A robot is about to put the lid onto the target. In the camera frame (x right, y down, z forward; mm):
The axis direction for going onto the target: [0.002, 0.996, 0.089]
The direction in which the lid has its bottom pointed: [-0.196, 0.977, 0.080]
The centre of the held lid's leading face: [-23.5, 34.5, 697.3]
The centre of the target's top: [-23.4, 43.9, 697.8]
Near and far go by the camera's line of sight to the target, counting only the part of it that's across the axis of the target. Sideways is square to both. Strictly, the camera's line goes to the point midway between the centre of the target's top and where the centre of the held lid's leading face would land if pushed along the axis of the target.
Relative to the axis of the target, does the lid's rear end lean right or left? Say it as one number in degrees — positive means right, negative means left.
11.4
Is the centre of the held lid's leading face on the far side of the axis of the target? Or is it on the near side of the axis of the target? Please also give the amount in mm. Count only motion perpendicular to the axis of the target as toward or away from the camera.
far side, 0.4 mm
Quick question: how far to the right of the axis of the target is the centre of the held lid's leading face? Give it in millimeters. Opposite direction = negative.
-0.1
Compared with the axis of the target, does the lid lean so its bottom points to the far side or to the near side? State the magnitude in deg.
0.0 deg
